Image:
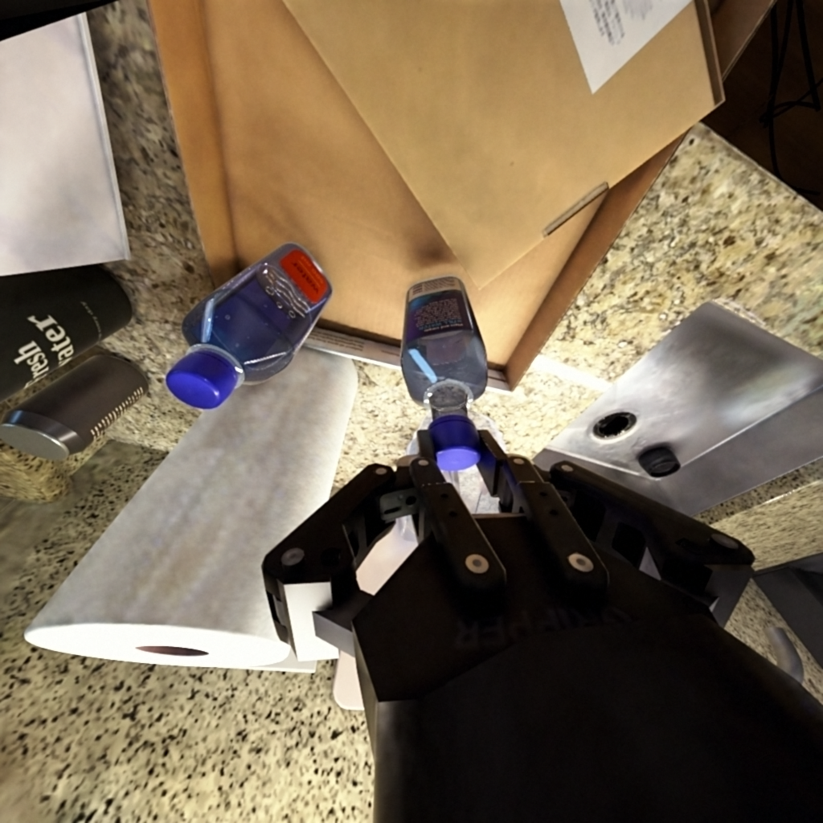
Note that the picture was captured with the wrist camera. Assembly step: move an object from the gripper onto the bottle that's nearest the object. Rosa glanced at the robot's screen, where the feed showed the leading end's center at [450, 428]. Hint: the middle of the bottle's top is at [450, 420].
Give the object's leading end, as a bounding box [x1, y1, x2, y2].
[426, 413, 475, 441]
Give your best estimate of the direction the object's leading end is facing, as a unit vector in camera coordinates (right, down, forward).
[-0.01, -0.78, 0.62]
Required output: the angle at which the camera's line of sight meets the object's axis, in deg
55.5 deg
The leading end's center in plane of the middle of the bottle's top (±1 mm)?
No
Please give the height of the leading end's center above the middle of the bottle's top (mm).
6.9 mm
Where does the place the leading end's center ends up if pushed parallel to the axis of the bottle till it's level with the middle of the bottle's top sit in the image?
[450, 420]
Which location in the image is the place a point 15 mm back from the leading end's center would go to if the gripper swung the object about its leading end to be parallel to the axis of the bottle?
[453, 447]
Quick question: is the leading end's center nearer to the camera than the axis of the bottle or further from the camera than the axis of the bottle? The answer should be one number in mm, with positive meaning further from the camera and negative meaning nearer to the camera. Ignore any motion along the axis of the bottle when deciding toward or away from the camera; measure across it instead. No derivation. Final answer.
-0.1
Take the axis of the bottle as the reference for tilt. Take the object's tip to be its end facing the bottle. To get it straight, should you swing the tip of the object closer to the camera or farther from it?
farther
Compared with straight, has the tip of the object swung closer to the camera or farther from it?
closer
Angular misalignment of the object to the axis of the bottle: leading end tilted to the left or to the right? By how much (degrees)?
Left, 0.4 deg
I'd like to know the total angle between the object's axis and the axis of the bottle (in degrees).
8.8 deg
